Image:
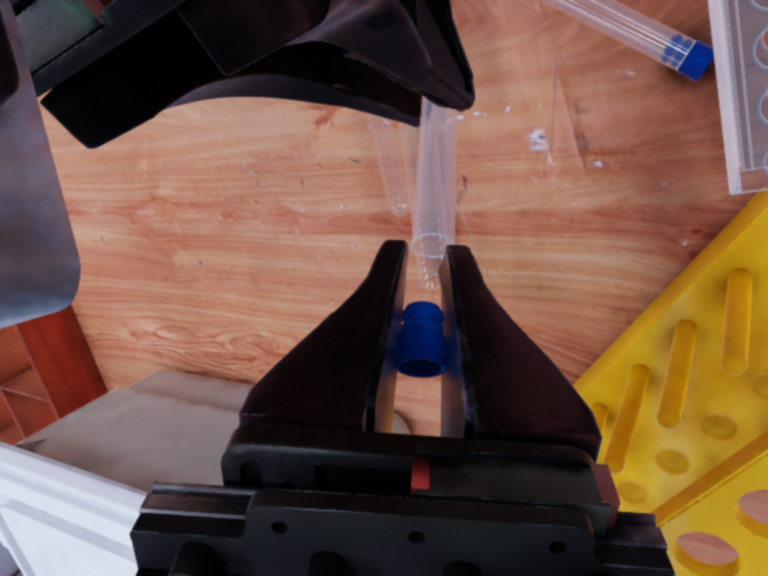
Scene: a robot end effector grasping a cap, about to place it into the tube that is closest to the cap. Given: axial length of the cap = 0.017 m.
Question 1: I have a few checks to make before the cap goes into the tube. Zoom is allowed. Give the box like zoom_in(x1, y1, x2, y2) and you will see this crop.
zoom_in(340, 220, 570, 450)
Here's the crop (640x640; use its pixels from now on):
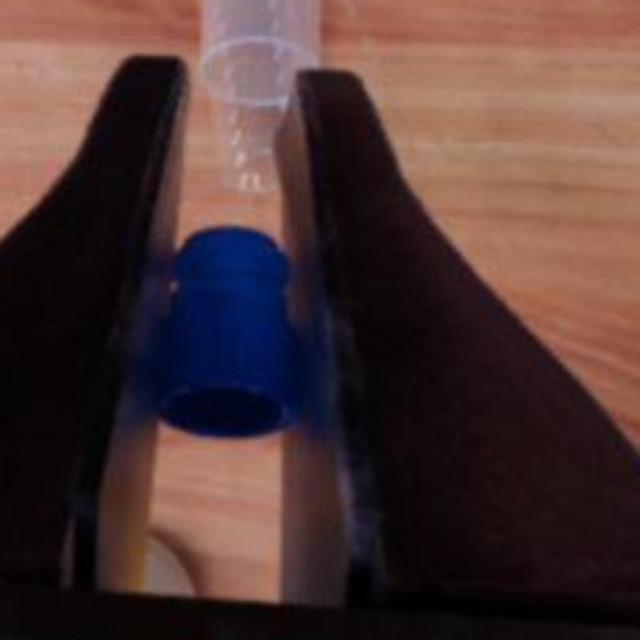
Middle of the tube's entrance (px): x=259, y=73
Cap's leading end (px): x=230, y=249
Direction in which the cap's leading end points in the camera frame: [0.07, -0.87, 0.49]
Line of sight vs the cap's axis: 62°
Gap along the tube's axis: 2.0 cm
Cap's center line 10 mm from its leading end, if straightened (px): x=226, y=345
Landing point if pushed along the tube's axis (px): x=239, y=71
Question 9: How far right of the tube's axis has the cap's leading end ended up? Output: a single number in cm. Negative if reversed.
-0.2
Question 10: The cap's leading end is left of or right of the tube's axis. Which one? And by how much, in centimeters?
0.2 cm left
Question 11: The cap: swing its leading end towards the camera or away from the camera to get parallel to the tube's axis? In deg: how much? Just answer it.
1° towards
